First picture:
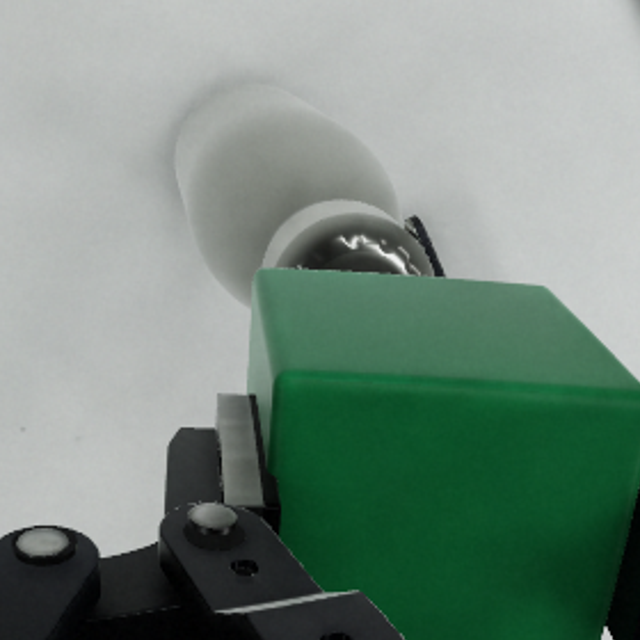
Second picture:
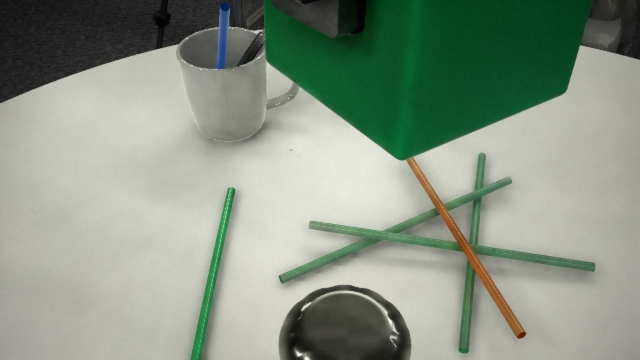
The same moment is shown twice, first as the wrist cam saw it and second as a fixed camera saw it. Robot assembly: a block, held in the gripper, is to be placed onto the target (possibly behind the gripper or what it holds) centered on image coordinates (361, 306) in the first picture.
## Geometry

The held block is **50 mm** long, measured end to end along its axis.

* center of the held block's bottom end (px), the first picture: (389, 414)
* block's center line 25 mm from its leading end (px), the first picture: (416, 479)
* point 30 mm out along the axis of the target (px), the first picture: (388, 343)
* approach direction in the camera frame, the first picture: [-0.05, -0.47, 0.88]
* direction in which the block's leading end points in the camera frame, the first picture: [0.01, -0.50, 0.87]
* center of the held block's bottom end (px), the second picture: (410, 79)
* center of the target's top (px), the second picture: (345, 324)
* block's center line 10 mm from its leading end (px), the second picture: (415, 38)
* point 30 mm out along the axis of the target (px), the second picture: (346, 259)
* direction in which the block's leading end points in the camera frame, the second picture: [-0.02, 0.80, 0.60]
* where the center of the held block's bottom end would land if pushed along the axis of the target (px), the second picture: (387, 316)
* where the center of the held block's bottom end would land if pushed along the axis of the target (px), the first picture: (309, 283)

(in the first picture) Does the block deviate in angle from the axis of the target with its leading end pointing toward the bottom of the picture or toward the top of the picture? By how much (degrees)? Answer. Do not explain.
1.5° up

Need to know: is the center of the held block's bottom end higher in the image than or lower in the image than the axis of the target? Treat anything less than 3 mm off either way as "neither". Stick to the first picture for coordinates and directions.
higher

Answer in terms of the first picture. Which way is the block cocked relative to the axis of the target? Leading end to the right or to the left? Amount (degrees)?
3.2° right

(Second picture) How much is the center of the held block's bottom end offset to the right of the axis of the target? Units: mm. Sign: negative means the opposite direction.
13.3

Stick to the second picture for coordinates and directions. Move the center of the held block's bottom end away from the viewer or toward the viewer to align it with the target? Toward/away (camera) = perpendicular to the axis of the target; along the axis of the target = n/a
toward

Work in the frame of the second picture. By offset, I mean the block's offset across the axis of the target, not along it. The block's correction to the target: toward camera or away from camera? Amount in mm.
Toward camera, 4.6 mm.
